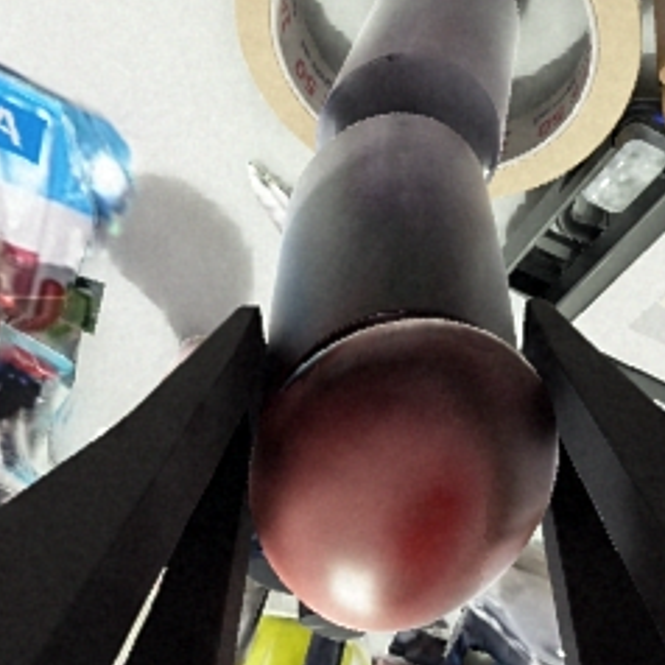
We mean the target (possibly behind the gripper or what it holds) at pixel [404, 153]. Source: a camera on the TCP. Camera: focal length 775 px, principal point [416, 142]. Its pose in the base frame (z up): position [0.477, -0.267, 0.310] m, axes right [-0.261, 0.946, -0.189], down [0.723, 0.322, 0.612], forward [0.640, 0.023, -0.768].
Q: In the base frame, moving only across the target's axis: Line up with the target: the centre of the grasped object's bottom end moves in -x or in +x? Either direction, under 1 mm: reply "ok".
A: -x
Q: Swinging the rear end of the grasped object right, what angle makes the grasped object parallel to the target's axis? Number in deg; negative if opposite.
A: -9
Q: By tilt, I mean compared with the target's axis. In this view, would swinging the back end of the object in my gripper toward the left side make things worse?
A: No
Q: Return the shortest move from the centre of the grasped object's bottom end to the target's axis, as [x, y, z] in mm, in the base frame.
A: [-5.2, -1.2, 0.0]
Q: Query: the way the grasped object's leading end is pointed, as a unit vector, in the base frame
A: [0.34, -0.14, -0.93]
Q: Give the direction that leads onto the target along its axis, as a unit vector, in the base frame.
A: [0.00, 0.00, -1.00]
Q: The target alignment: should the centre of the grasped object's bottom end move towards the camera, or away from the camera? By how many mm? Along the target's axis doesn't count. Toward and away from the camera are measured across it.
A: 5.2 mm towards
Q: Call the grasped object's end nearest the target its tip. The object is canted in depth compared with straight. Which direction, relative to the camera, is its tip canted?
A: Away from the camera
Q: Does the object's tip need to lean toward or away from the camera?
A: It needs to lean toward the camera.
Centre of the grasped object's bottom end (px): [386, 228]
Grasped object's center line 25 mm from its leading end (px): [387, 299]
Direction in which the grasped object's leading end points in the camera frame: [-0.05, -0.37, 0.93]
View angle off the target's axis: 41°
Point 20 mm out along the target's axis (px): [383, 218]
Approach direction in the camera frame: [0.19, -0.61, 0.77]
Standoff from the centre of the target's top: 17.4 mm
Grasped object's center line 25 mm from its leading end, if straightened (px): [354, 329]
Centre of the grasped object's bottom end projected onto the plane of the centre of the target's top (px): [403, 172]
